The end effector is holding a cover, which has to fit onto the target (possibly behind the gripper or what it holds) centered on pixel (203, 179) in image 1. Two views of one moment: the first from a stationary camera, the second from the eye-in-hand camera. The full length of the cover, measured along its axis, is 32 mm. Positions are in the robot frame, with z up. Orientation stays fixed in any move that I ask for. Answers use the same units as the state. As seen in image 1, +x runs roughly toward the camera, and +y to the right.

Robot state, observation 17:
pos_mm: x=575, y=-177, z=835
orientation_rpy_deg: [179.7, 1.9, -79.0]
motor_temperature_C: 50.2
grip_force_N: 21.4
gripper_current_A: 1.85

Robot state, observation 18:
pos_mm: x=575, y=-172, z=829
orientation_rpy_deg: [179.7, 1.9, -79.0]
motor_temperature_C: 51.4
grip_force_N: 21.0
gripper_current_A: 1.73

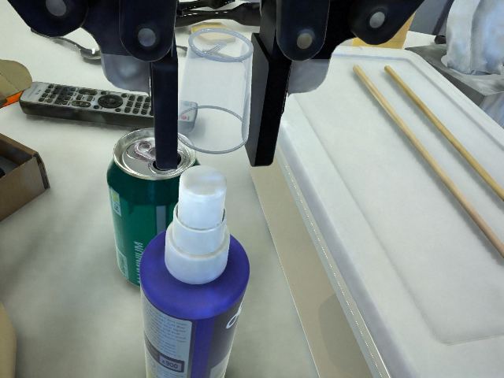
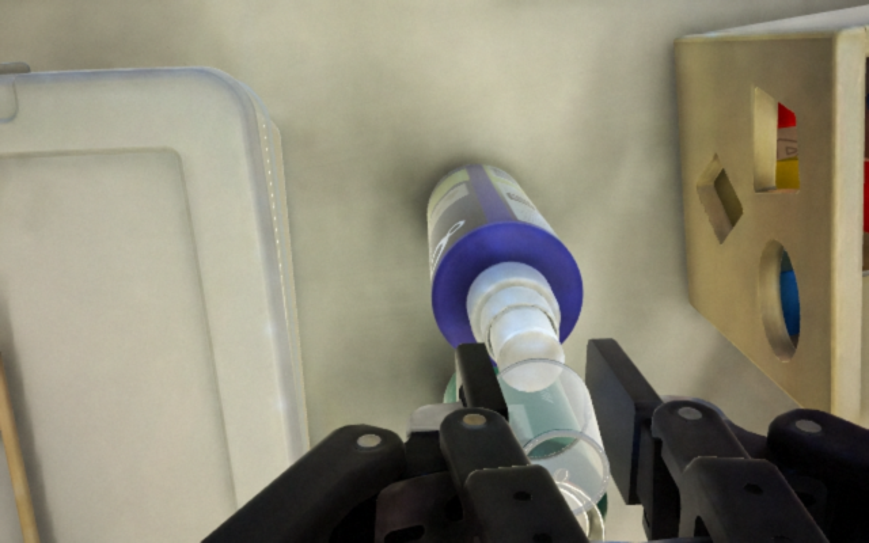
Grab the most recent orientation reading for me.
[179.7, 1.9, -79.0]
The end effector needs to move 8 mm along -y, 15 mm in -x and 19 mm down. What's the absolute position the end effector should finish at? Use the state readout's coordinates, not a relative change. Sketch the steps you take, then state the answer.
Now at x=575, y=-172, z=829
Move by x=-15, y=-8, z=-19
x: 575 - 15 = 560
y: -172 - 8 = -180
z: 829 - 19 = 810
=> x=560, y=-180, z=810
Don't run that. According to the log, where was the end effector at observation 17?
x=575, y=-177, z=835
